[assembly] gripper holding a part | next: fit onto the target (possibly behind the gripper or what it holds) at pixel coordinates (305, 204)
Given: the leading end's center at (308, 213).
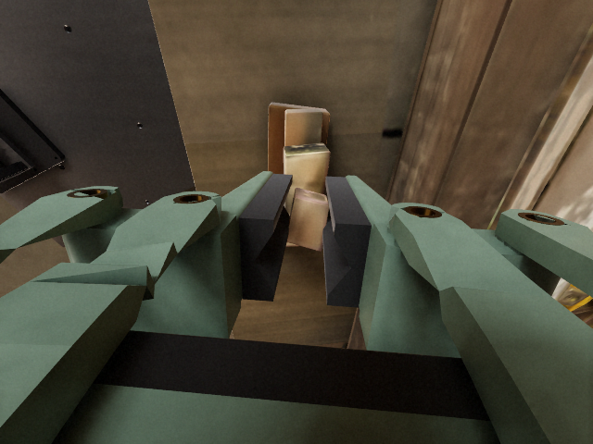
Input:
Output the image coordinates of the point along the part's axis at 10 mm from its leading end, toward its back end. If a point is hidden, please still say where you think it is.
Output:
(307, 222)
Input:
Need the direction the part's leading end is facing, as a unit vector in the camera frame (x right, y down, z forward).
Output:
[0.07, -0.40, 0.92]
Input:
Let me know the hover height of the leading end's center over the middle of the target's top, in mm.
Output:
9
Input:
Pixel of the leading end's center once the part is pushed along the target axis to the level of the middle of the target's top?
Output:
(305, 204)
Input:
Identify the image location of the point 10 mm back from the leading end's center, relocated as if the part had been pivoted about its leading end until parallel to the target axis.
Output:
(311, 226)
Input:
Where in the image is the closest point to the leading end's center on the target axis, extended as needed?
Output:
(308, 213)
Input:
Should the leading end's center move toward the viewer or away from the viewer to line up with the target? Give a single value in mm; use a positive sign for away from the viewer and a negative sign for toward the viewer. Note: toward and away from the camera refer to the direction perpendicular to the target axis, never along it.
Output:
0
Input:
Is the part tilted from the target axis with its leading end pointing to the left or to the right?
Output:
right
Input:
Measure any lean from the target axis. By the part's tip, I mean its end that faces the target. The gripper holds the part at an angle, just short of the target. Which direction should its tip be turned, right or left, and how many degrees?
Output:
Left, 7 degrees
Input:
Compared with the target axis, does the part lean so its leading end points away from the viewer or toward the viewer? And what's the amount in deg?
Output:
10 degrees away
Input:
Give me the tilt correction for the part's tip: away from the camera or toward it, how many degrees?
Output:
Toward the camera, 10°
